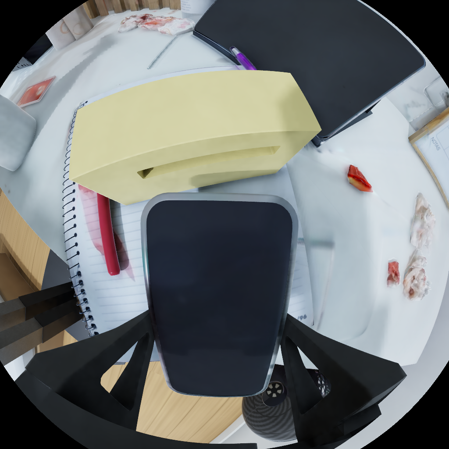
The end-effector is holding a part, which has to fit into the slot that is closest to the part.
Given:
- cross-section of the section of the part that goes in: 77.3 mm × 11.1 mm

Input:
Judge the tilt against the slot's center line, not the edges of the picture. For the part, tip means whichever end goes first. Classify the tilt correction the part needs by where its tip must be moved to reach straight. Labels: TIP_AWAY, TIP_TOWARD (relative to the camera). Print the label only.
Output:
TIP_AWAY

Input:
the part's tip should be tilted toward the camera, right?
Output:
no

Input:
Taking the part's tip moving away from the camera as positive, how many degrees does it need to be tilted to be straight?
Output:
9°

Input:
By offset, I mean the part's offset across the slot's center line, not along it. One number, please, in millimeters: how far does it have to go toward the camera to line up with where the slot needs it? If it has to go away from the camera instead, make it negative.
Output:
-5 mm

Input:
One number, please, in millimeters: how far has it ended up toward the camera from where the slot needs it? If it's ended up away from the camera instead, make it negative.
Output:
+5 mm

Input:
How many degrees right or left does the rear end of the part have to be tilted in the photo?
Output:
15° right.

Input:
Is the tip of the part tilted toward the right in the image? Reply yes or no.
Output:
yes
